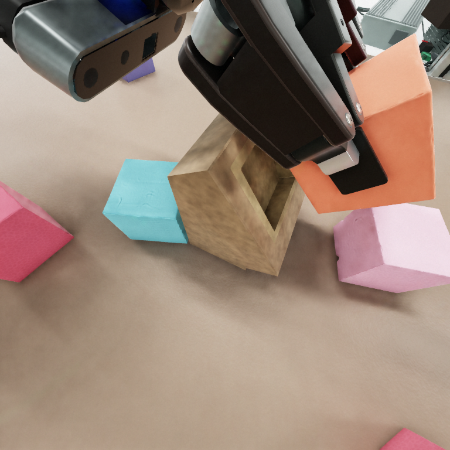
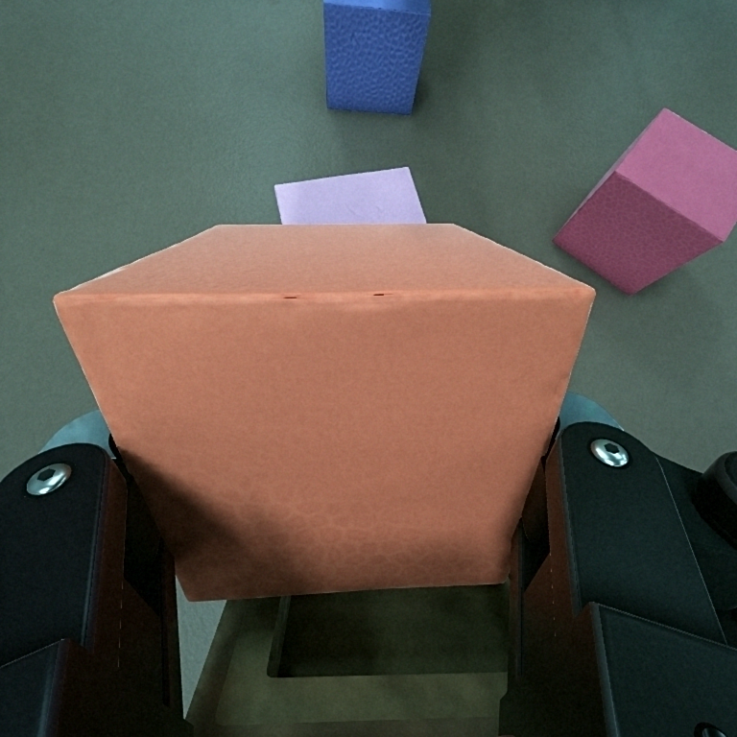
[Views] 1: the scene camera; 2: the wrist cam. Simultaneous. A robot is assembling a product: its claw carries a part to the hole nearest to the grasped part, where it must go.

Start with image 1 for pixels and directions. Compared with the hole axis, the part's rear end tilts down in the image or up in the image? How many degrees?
up, 12°
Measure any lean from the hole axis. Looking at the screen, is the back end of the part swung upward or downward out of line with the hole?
upward
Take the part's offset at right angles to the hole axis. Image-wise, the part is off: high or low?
High
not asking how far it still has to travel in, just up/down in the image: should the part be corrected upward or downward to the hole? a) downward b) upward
a
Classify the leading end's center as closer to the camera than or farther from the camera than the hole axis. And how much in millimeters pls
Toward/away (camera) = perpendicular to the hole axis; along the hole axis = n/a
farther, 16.7 mm
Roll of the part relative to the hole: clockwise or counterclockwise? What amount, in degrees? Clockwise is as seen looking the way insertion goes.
counterclockwise, 1°
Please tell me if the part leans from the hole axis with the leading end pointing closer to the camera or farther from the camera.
farther
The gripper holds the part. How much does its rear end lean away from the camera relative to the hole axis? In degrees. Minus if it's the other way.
-5
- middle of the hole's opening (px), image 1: [275, 173]
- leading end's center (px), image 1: [308, 159]
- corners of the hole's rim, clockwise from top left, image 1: [276, 108], [295, 176], [273, 233], [240, 168]
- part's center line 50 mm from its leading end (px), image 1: [399, 127]
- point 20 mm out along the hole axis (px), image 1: [302, 171]
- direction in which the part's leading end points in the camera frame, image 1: [-0.68, 0.09, 0.72]
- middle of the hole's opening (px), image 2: [411, 546]
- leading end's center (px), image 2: [348, 478]
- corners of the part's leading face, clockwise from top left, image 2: [254, 414], [438, 407], [507, 585], [186, 605]
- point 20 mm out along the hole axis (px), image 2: [418, 483]
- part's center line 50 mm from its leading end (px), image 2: [342, 297]
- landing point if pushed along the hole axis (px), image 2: [346, 536]
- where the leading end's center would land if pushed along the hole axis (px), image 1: [283, 162]
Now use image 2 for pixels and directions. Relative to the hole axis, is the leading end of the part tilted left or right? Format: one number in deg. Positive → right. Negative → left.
2
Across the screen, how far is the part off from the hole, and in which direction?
18.4 mm to the left
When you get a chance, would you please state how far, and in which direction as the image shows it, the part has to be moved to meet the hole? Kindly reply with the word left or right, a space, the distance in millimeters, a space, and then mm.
right 18.4 mm
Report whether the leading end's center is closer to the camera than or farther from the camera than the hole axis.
farther
